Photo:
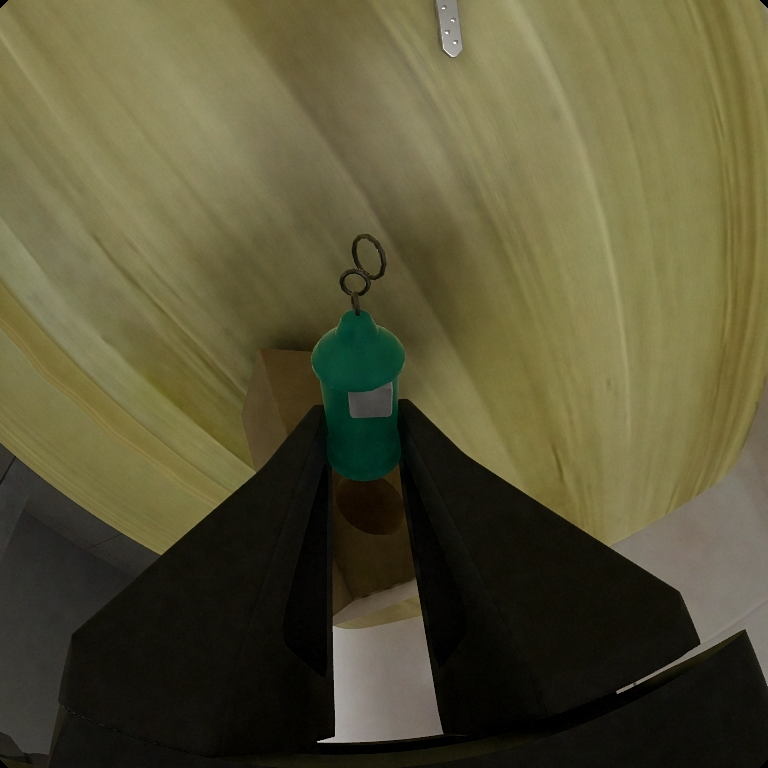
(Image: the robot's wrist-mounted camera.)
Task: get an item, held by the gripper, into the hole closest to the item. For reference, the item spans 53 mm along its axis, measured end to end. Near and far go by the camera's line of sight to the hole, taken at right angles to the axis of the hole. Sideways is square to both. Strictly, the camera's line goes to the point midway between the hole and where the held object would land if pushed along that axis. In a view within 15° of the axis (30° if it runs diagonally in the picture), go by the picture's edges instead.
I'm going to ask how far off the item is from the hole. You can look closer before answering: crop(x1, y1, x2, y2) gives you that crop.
crop(190, 120, 650, 580)
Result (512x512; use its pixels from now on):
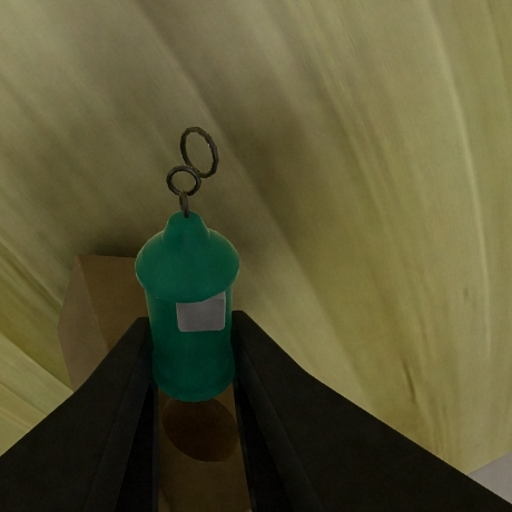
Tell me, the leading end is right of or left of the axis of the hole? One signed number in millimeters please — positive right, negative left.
-10.2
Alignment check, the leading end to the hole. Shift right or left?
right
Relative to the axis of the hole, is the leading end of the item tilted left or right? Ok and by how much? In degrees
19 degrees right
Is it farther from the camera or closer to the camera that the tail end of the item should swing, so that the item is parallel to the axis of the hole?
farther
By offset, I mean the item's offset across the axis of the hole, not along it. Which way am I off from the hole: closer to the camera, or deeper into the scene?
Closer to the camera.
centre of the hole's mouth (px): [202, 426]
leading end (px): [193, 366]
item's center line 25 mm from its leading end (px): [188, 285]
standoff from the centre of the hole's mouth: 21.8 mm
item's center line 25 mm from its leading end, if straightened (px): [245, 284]
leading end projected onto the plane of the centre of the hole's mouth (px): [161, 417]
